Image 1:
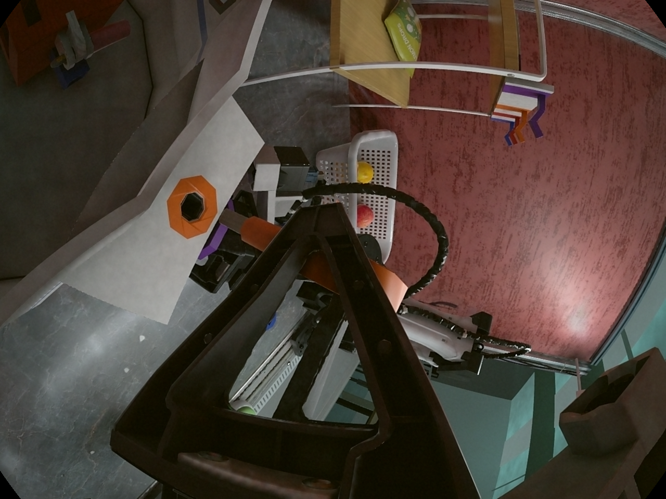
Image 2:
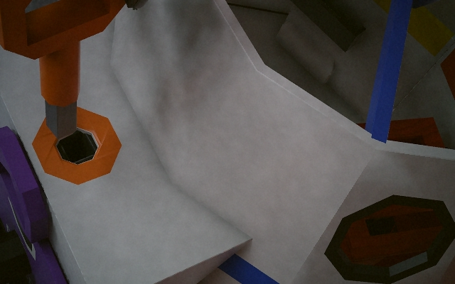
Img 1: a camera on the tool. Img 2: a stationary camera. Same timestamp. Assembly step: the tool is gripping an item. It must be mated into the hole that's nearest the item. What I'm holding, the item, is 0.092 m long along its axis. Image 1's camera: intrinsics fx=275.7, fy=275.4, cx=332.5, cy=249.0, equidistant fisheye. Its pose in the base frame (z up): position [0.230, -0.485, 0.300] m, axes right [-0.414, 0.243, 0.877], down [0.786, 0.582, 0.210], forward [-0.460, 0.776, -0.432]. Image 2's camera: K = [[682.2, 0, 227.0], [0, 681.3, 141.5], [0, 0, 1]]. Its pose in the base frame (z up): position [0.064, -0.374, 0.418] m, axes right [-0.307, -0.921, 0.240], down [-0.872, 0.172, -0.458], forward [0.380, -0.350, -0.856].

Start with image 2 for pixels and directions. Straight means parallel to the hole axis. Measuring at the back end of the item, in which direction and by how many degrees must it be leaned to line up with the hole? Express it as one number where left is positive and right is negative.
-3°

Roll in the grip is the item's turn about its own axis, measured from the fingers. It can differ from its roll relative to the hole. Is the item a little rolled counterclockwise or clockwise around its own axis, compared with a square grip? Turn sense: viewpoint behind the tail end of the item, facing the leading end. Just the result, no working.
counterclockwise

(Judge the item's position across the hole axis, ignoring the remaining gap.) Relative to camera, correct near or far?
Far

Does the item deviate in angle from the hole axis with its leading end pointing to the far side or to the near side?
near side

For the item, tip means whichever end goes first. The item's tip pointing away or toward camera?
toward
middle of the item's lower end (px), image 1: x=224, y=216
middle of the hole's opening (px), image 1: x=193, y=207
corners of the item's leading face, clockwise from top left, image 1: x=223, y=208, x=232, y=213, x=226, y=225, x=217, y=220
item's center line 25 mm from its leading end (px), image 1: x=255, y=231
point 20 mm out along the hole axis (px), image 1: x=216, y=211
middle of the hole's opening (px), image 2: x=77, y=144
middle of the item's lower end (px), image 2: x=61, y=132
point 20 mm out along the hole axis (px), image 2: x=80, y=119
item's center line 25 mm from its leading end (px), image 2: x=60, y=87
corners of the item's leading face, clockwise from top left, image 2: x=48, y=130, x=64, y=122, x=74, y=134, x=58, y=142
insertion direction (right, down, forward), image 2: [-0.24, 0.46, 0.86]
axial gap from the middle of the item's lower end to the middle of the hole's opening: 18.2 mm
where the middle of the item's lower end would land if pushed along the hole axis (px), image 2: x=60, y=154
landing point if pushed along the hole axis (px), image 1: x=204, y=212

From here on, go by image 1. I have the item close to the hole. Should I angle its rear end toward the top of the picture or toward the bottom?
Top

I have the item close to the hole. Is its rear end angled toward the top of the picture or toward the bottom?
Bottom

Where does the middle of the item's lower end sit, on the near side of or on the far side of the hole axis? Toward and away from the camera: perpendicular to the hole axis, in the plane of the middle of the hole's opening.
far side
